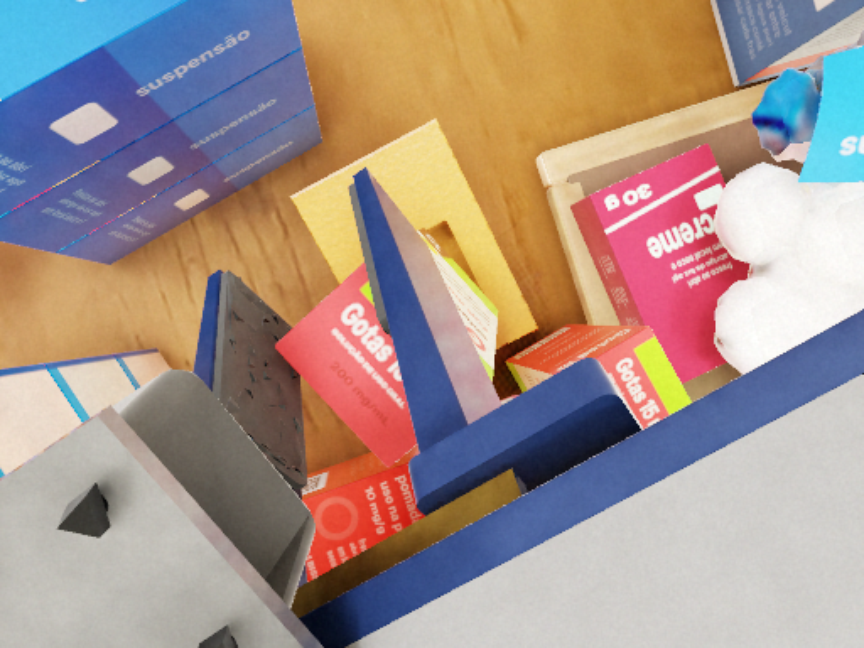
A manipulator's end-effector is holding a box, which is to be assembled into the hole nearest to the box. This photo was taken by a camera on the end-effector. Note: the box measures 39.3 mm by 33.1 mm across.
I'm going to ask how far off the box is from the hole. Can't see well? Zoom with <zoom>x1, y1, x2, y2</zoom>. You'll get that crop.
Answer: <zoom>270, 160, 640, 530</zoom>
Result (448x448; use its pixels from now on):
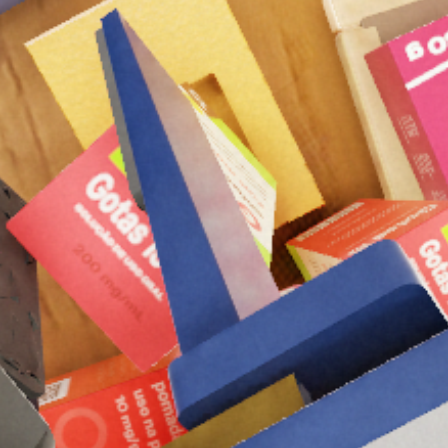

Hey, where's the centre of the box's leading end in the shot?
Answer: (189, 169)

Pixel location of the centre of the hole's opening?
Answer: (192, 159)

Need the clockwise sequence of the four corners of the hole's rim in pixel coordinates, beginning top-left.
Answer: (109, 125), (213, 72), (274, 192), (173, 240)

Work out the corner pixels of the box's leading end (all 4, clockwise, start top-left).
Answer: (103, 156), (186, 80), (277, 182), (193, 254)

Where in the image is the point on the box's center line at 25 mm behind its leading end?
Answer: (178, 185)

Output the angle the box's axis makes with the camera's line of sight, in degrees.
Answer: 12

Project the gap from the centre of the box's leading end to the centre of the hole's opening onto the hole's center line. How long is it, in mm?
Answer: Unclear from nearly end-on: roughly 0 to 15 mm. A side view would help.

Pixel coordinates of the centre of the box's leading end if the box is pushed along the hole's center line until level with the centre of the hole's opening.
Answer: (190, 163)

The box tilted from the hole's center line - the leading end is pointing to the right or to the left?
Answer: Right

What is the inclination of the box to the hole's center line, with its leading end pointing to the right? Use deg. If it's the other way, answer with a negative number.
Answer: +6

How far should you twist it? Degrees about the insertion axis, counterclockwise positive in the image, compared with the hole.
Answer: -16

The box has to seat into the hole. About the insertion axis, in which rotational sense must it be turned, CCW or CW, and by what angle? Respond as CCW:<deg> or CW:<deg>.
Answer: CW:16

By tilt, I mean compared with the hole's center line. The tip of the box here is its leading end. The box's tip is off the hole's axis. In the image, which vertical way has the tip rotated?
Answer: Down

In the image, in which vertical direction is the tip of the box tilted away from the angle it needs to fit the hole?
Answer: Down

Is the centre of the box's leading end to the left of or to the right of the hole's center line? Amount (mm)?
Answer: 0.8 mm left

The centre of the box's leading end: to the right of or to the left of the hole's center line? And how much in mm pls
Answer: 0.8 mm left

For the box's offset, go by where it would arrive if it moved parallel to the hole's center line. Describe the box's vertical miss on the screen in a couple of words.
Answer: Too far down

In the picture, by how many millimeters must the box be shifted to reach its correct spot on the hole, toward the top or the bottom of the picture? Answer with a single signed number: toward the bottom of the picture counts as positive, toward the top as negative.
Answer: -1.5 mm

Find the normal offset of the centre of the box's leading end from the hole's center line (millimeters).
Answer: 1.7
